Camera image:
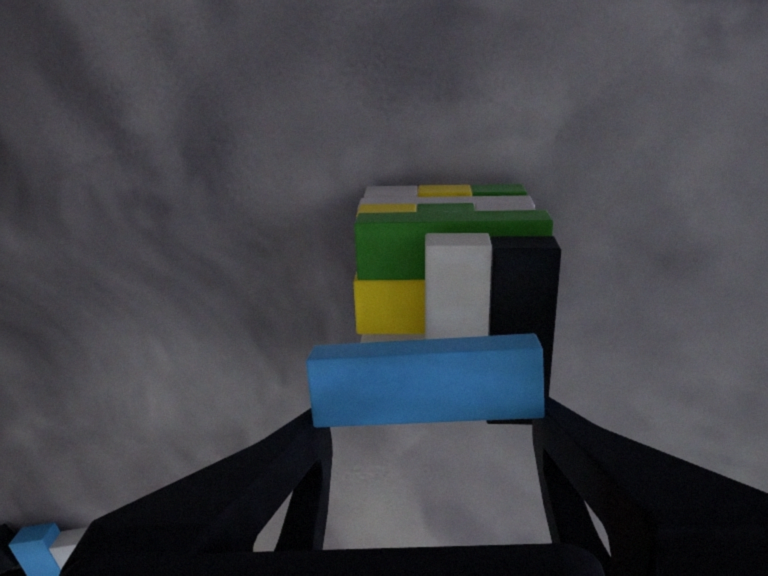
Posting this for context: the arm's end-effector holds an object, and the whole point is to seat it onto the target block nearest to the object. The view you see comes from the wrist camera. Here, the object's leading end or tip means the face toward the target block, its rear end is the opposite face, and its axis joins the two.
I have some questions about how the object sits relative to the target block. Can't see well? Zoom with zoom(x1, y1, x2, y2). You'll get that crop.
zoom(220, 100, 600, 480)
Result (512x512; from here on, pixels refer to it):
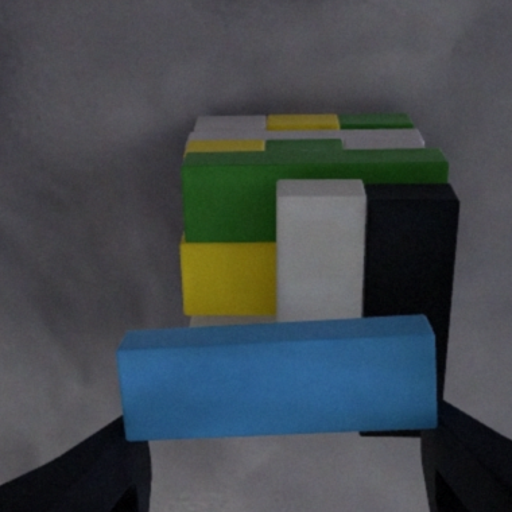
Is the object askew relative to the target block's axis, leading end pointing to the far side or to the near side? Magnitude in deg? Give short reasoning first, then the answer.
If it were straight, the object would be seen about 31° from end-on
It's seen about 22° from end-on
Its rear end leans 31 - 22 = 9° to the near side, so its leading end points to the far side
Answer: 9° to the far side
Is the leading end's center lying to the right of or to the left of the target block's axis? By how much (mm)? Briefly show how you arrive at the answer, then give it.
Leading end at (276, 366), target block at (229, 280)
Gap along the axis ≈ 28.7 mm
Pushed straight on, it lands at (278, 293)
Its miss has a component of 49.6 px right
Scale that way ≈ 4.93 px/mm
Offset = 49.6 / 4.93 = 10.1 mm
Answer: 10.1 mm right
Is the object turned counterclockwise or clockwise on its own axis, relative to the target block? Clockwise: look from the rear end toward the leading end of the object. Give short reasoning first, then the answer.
Across its leading end, its midline runs from (130, 373) to (426, 358)
Matched to the target block, that would run from (130, 367) to (426, 365)
So it's rolled about 3° counterclockwise
Answer: counterclockwise
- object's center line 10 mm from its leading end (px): (275, 389)
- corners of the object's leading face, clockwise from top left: (125, 329), (425, 313), (428, 403), (135, 416)
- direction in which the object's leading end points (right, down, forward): [0.08, -0.25, 0.97]
